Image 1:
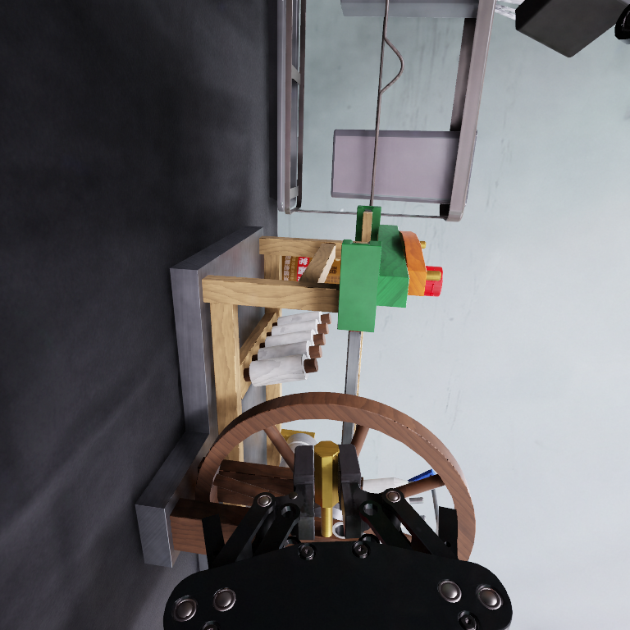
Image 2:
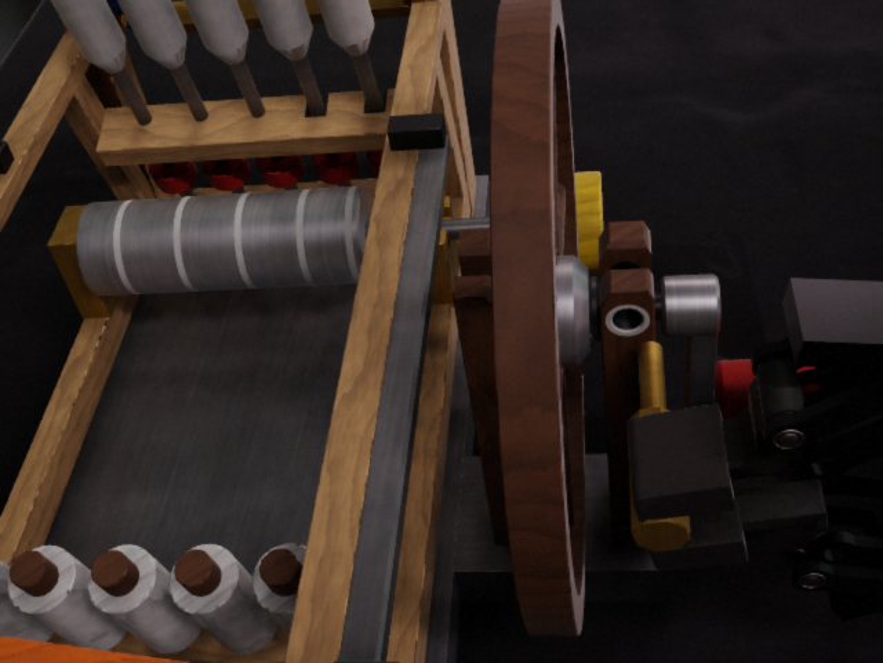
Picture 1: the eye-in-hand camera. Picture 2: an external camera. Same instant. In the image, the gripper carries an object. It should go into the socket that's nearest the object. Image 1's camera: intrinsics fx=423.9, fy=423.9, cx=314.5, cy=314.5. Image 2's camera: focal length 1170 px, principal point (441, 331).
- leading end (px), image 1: (326, 534)
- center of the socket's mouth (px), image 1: (342, 530)
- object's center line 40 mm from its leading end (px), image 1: (326, 460)
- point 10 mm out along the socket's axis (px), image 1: (342, 513)
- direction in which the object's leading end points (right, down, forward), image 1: [0.01, 0.93, 0.36]
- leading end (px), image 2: (649, 346)
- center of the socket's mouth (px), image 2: (627, 320)
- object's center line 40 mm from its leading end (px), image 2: (659, 508)
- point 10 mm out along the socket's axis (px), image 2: (629, 356)
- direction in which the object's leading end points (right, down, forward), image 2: [0.08, -0.74, 0.67]
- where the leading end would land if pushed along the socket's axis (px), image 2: (649, 340)
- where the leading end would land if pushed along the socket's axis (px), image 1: (326, 536)

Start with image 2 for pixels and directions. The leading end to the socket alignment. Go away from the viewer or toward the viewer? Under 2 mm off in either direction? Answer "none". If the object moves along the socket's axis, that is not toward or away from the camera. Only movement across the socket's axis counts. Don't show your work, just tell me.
toward

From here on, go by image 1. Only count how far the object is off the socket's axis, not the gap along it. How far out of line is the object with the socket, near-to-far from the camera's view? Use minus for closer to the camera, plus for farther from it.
-3.9 mm

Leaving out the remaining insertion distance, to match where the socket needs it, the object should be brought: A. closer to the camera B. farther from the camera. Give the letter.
B
